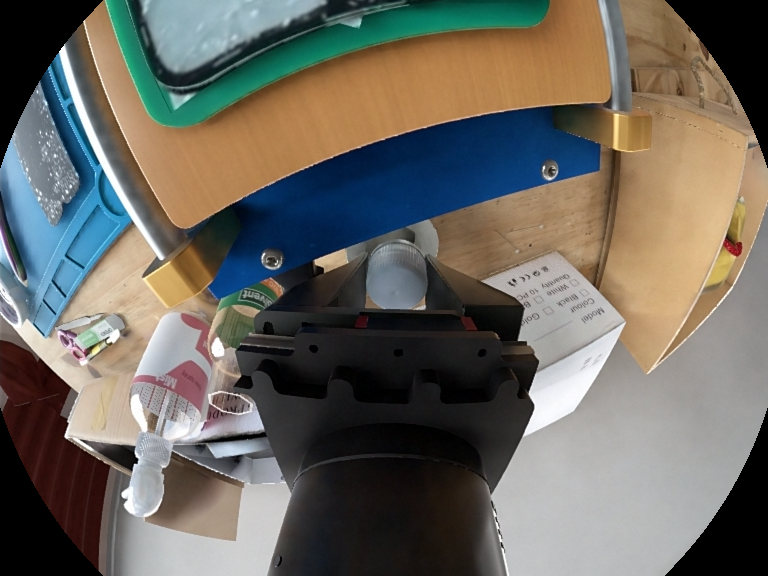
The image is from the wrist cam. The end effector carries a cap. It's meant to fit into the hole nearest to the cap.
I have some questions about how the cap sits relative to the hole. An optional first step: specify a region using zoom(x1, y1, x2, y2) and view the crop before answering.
zoom(340, 180, 450, 290)
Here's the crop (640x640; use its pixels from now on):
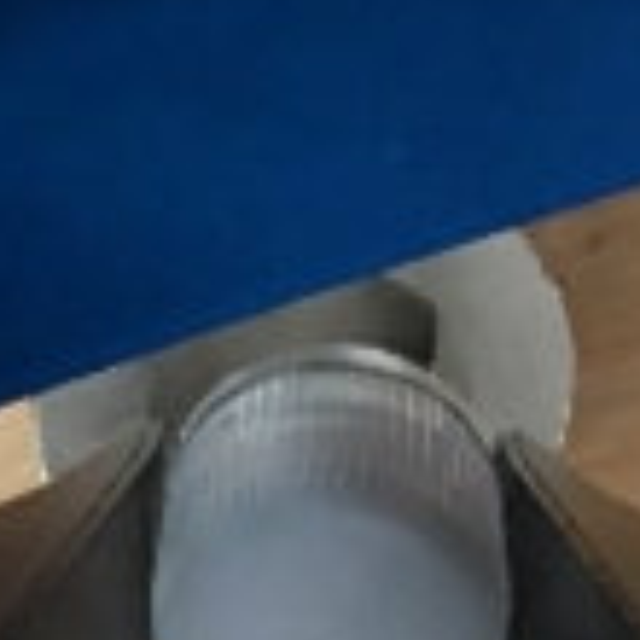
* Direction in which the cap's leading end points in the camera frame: [0.05, -0.61, 0.79]
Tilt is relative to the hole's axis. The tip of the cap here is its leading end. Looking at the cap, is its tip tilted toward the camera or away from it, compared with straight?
away
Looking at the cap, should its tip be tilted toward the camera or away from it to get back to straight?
toward
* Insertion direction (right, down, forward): [-0.17, -0.61, 0.77]
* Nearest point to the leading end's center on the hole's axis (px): (330, 464)
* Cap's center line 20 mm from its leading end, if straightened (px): (381, 612)
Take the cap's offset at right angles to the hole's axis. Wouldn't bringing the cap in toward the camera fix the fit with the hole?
Yes
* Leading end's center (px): (334, 488)
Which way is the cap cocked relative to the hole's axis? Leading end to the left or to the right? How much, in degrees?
Right, 12 degrees
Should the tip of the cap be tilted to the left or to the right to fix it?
The tip should be tilted to the left.
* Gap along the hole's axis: 8.6 mm
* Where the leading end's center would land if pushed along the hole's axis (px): (316, 442)
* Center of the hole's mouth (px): (312, 418)
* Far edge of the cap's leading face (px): (379, 613)
